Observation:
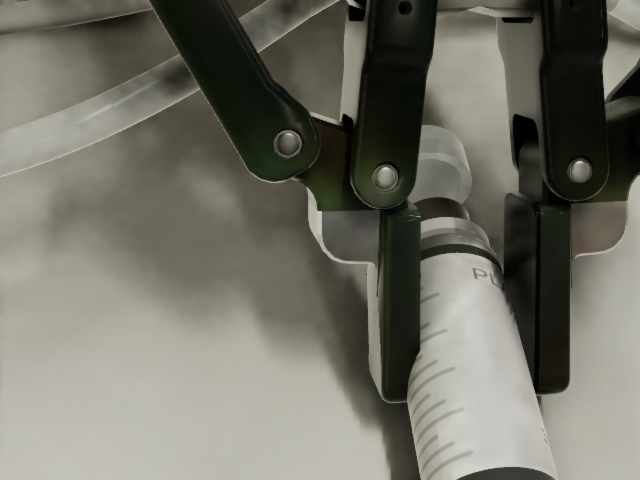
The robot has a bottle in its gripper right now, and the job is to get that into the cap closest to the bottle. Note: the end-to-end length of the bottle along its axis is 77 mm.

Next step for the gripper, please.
It's lined up and straight, so slide it straight in.
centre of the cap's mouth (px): (423, 188)
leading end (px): (431, 222)
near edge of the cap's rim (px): (417, 160)
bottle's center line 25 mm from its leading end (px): (451, 309)
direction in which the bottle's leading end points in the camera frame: [-0.09, -0.72, 0.69]
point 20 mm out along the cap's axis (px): (437, 253)
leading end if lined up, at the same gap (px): (431, 222)
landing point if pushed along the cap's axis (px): (424, 188)
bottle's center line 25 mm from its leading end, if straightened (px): (450, 309)
